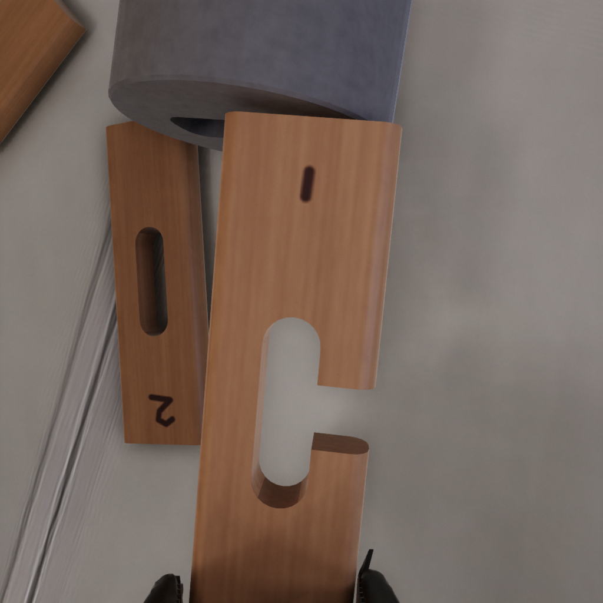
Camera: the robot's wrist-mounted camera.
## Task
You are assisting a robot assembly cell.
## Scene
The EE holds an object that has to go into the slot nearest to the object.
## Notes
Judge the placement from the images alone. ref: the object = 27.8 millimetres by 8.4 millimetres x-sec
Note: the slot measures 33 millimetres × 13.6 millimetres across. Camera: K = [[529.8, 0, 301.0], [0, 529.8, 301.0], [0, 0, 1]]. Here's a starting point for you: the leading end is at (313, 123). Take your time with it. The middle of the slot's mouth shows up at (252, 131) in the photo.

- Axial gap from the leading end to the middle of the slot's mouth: 2.1 mm
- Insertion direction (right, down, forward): [0.15, -0.99, -0.06]
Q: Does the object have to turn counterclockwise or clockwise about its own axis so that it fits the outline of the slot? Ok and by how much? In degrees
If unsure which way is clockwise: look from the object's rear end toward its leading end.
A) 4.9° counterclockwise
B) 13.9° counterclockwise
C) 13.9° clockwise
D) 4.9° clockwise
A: B
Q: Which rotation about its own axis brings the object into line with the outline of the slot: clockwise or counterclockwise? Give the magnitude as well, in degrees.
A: Counterclockwise, 13.9°
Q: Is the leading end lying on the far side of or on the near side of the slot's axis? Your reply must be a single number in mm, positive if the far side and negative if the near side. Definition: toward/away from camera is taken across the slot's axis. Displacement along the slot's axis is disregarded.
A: -21.0
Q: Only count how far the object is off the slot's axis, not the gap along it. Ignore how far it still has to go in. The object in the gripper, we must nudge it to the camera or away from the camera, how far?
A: Away from the camera, 21.0 mm.
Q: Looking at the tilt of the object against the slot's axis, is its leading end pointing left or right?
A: Left
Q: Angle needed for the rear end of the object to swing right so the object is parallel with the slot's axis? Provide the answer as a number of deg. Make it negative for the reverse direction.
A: -3.5
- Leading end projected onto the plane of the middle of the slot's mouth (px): (315, 110)
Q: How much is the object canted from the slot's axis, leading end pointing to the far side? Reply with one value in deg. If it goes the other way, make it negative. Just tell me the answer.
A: -1.2
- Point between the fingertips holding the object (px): (271, 596)
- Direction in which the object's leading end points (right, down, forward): [0.09, -0.99, -0.09]
